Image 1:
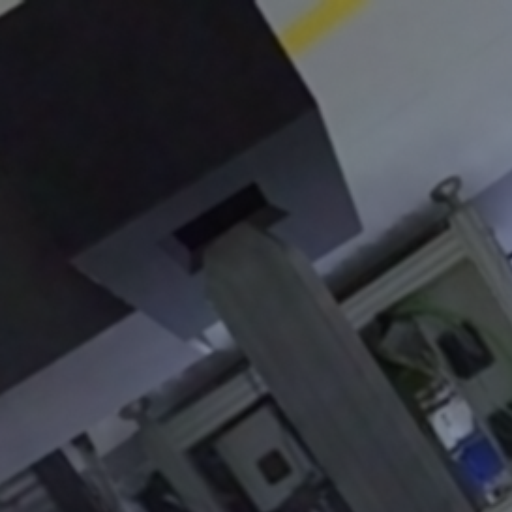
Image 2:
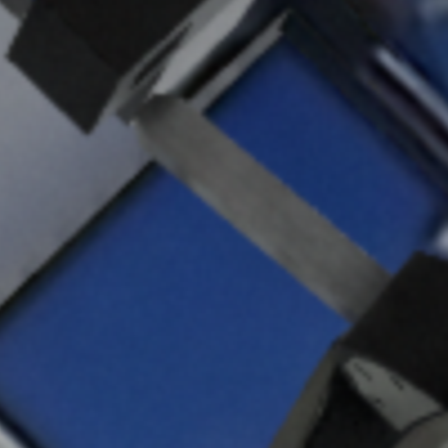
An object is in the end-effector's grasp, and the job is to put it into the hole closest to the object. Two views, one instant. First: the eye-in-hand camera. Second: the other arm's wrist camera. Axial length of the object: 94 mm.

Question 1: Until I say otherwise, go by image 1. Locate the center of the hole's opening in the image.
(226, 226)

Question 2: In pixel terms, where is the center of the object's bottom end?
(231, 237)

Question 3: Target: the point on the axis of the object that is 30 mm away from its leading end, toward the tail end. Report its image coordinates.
(406, 498)

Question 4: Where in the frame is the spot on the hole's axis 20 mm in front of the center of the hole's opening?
(335, 393)

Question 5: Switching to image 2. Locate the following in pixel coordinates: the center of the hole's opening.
(161, 55)

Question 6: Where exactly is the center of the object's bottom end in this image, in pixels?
(142, 107)

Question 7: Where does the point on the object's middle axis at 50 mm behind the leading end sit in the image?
(373, 301)

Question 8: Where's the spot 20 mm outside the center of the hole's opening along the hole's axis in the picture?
(246, 138)

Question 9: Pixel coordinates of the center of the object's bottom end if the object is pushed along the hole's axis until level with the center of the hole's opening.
(124, 89)

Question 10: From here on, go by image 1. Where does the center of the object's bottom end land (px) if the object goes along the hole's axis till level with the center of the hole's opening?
(206, 199)

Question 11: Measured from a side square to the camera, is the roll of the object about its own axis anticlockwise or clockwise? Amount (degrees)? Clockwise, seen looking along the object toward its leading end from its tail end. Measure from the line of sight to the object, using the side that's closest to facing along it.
Anticlockwise, 14 deg

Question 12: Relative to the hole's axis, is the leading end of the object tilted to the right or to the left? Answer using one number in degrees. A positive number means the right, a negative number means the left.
-1

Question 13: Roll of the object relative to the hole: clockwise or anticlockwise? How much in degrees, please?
Anticlockwise, 12 deg

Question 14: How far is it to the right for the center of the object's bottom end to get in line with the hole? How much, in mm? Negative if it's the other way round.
0.2

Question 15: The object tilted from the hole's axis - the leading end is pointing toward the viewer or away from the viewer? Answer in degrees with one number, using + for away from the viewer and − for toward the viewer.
-4

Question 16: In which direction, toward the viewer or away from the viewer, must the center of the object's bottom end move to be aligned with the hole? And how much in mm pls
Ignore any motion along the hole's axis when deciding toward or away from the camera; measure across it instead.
Away, 9.1 mm

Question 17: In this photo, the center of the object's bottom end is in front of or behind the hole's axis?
In front
